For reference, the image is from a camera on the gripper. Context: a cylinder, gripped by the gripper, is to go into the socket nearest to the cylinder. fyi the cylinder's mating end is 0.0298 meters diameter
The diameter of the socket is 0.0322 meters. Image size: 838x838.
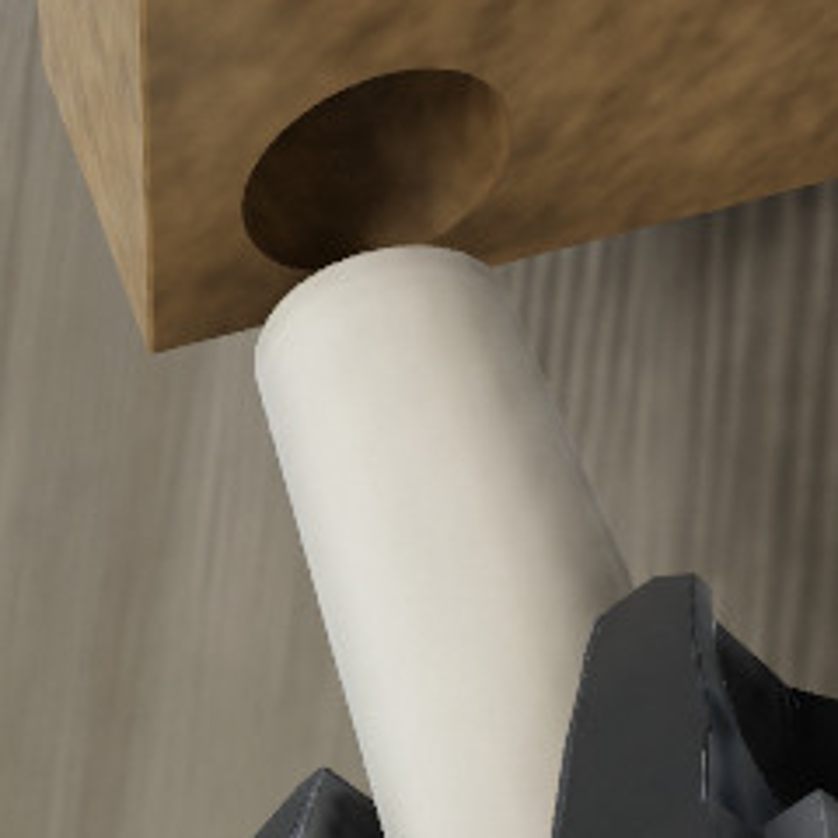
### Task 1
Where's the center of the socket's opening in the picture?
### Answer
(380, 175)
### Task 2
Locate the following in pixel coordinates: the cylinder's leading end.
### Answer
(383, 337)
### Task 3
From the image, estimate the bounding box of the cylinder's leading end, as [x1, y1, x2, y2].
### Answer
[252, 240, 510, 425]
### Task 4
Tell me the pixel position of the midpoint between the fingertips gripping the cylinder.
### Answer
(537, 754)
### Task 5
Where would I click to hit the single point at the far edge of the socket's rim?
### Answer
(413, 249)
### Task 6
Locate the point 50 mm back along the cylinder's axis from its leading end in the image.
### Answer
(521, 732)
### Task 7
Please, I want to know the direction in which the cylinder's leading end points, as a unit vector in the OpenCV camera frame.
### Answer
[-0.24, -0.68, 0.69]
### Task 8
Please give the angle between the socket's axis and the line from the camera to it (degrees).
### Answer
54 deg
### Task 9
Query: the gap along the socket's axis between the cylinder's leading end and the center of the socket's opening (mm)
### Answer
13 mm
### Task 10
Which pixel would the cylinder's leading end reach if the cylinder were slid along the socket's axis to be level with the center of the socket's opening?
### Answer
(343, 251)
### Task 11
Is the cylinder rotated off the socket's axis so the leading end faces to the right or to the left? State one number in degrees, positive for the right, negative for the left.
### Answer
4
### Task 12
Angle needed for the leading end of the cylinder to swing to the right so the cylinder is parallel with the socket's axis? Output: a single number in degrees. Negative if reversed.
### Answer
-4
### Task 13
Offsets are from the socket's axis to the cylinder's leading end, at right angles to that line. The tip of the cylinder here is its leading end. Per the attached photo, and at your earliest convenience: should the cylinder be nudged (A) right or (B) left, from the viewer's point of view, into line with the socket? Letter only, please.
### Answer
A
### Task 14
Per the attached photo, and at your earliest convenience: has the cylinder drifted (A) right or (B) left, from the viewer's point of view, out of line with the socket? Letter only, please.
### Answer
B
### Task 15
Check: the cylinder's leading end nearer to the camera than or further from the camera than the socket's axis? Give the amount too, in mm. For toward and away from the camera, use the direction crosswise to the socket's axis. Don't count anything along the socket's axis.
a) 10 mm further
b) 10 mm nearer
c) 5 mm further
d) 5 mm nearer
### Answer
a
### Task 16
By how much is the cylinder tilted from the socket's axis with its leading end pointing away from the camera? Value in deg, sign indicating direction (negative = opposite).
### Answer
9
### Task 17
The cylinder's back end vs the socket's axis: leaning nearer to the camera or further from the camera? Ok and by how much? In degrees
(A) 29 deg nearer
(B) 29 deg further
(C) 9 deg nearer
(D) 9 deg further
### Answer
C
